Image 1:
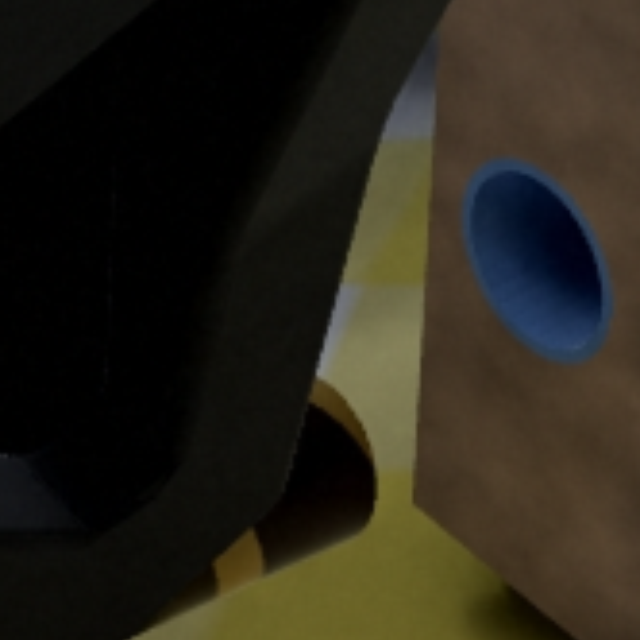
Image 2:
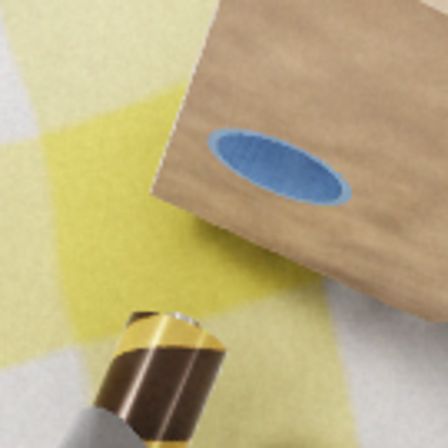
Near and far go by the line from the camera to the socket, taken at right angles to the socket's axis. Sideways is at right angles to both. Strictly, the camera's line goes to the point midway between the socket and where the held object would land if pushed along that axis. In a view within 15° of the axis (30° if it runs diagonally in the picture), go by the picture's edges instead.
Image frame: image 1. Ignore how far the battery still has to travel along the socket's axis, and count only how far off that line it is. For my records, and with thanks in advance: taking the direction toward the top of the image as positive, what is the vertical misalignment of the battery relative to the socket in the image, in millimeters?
-4 mm

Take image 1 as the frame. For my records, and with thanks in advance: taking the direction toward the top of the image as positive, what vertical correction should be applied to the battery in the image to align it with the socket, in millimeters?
+4 mm

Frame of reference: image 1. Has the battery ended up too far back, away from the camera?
Yes

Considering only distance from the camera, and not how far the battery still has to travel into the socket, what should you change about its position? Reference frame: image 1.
Move it closer to the camera

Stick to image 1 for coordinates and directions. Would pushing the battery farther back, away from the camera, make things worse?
Yes

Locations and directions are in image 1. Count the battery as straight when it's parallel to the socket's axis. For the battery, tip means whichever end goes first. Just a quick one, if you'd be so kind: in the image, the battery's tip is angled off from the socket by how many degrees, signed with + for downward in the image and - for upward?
+5.0°

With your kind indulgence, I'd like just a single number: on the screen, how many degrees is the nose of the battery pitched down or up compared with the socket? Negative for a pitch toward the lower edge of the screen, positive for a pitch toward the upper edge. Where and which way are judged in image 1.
-5.0°

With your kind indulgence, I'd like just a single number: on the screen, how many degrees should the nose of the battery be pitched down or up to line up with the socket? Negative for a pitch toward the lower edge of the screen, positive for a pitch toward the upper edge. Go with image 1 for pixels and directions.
+5.0°

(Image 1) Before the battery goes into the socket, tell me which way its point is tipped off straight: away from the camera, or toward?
Away
